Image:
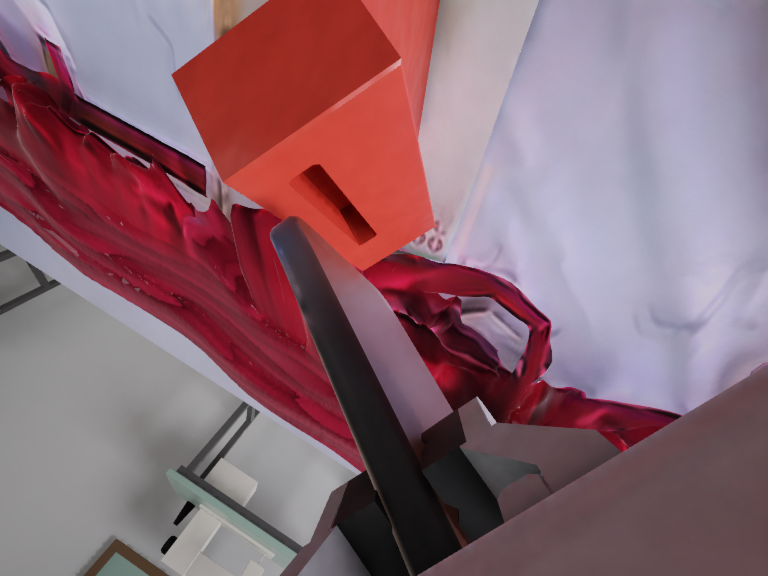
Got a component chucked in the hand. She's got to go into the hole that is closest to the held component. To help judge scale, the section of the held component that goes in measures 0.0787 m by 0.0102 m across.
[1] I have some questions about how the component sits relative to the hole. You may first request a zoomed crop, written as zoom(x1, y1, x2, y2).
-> zoom(90, 120, 540, 570)
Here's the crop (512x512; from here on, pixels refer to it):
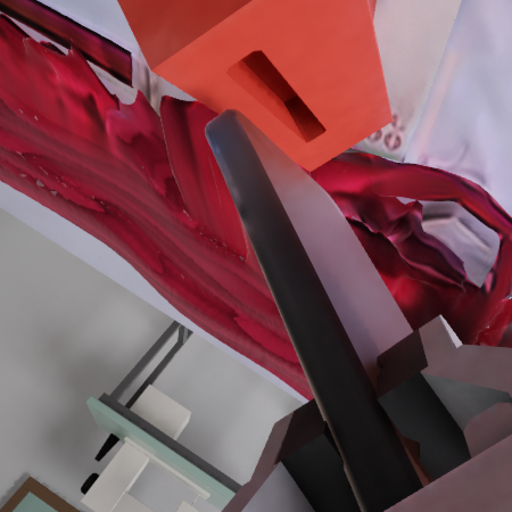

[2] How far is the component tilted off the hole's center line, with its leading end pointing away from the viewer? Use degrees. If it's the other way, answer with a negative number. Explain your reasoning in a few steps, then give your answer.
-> If it were straight, the component would be seen about 70° from end-on
It's seen about 52° from end-on
Its rear end leans 70 - 52 = 18° toward the viewer, so its leading end points away from the viewer
Final answer: 18

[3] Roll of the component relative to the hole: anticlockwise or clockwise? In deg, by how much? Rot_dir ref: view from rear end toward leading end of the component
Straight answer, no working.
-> anticlockwise, 1°

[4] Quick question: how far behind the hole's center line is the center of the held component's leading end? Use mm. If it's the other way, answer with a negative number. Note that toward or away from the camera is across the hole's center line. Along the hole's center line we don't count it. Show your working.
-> Leading end at [279, 164], hole at [289, 109]
Gap along the axis ≈ 18.3 mm
Pushed straight in, it lands at [256, 123]
Its miss has a component of 2.7 px toward the viewer
Scale that way ≈ 1.24 px/mm
Offset = 2.7 / 1.24 = 2.2 mm
Final answer: -2.2

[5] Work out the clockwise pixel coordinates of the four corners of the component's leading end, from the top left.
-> [207, 124], [234, 103], [326, 190], [308, 203]

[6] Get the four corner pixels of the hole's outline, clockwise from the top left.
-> [223, 71], [259, 47], [327, 130], [306, 143]

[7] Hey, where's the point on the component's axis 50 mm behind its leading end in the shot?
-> [344, 282]

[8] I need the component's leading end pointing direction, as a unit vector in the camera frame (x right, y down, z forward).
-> [-0.46, -0.73, 0.51]

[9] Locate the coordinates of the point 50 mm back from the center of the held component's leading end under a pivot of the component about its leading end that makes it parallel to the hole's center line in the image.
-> [346, 290]
